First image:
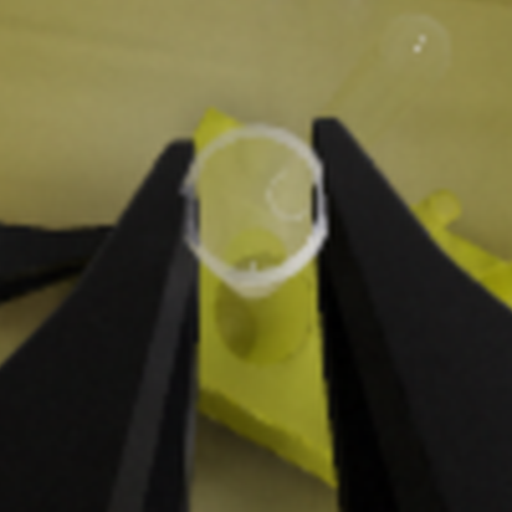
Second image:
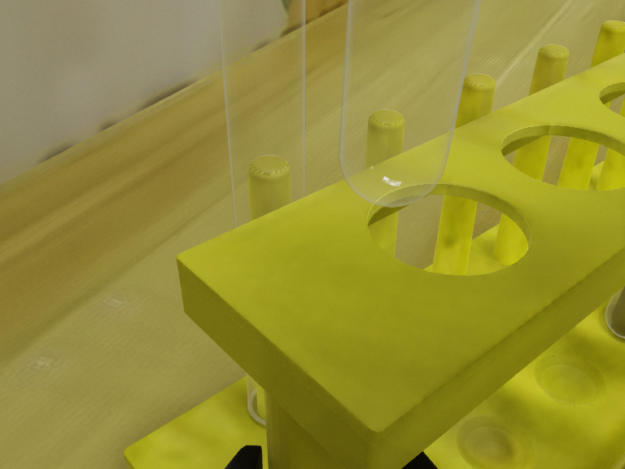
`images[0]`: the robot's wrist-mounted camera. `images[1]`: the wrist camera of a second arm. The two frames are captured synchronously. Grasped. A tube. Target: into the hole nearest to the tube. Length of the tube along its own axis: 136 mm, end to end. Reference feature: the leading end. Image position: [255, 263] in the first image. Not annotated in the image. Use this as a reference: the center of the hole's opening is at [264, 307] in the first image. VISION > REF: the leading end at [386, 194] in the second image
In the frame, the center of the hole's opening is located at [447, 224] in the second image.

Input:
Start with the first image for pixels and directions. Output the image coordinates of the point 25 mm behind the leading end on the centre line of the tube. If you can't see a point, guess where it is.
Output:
[255, 257]
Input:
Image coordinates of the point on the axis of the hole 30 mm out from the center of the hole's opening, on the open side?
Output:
[286, 291]
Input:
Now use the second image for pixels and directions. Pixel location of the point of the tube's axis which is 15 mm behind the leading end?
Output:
[399, 102]
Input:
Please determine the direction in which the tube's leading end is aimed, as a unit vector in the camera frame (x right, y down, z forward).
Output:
[-0.03, 0.72, 0.70]
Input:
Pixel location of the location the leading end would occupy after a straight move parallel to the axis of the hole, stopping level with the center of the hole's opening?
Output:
[384, 221]
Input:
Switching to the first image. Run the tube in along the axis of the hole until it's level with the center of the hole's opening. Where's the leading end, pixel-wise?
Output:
[252, 266]
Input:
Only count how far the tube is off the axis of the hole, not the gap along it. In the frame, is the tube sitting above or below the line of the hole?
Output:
Above
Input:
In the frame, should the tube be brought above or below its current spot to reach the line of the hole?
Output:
Below
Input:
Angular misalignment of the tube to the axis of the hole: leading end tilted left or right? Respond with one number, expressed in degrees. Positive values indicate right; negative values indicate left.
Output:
8
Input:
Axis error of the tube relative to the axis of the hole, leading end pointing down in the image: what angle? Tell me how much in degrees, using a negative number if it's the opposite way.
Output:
-5
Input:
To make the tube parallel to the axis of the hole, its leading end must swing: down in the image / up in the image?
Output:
down
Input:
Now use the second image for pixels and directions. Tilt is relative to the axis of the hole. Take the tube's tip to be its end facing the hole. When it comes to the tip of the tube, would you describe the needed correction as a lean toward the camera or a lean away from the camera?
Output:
Toward
